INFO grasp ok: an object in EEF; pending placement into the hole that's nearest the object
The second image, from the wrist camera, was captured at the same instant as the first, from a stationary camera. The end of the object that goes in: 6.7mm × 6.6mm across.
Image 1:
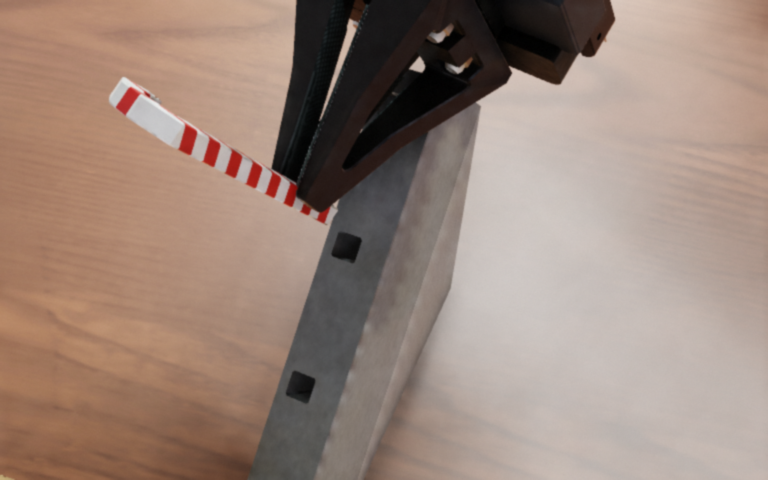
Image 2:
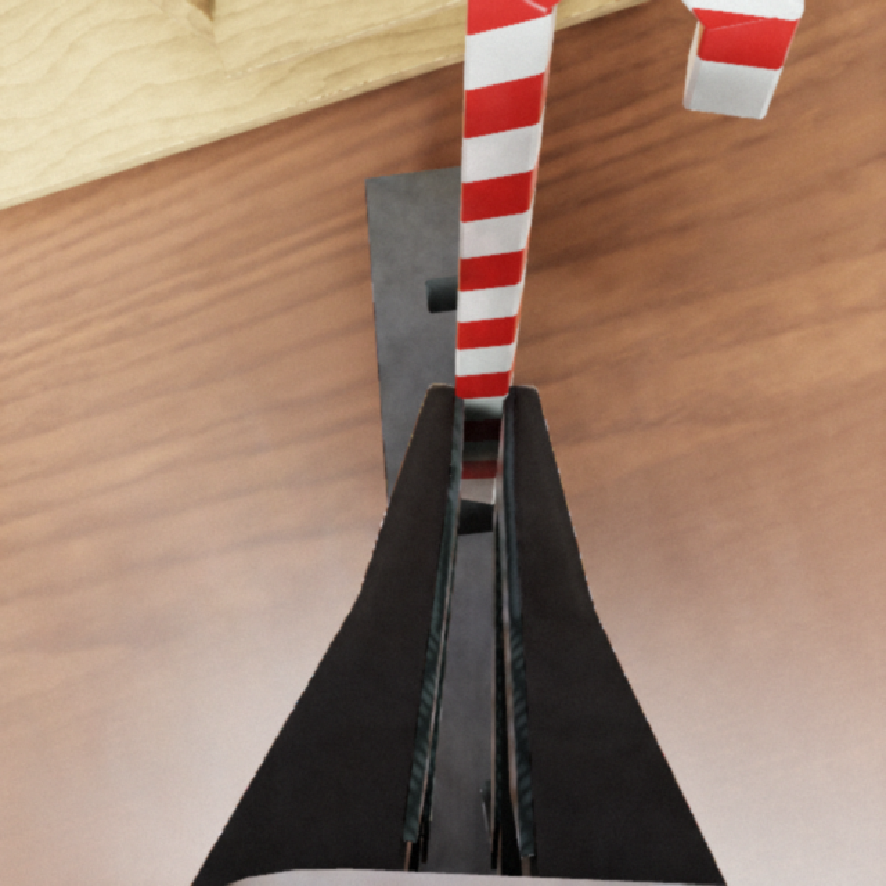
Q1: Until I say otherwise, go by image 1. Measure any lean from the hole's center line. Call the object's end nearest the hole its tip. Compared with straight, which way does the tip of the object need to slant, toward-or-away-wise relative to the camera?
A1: Away from the camera
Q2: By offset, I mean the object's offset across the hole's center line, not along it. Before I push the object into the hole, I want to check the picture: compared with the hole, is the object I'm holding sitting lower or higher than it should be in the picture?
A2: higher
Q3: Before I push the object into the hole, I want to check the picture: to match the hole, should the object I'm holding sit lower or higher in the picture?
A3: lower
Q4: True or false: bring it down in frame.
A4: True
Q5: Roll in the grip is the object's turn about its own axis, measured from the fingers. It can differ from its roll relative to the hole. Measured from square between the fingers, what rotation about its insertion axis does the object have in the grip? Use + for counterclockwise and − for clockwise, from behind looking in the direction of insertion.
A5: -7.8°
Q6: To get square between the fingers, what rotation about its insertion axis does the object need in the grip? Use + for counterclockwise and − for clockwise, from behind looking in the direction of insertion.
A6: 7.8°
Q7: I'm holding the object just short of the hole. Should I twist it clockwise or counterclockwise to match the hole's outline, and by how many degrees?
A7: Counterclockwise, 16.3 degrees.
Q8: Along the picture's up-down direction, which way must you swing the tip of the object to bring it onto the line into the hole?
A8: Upward
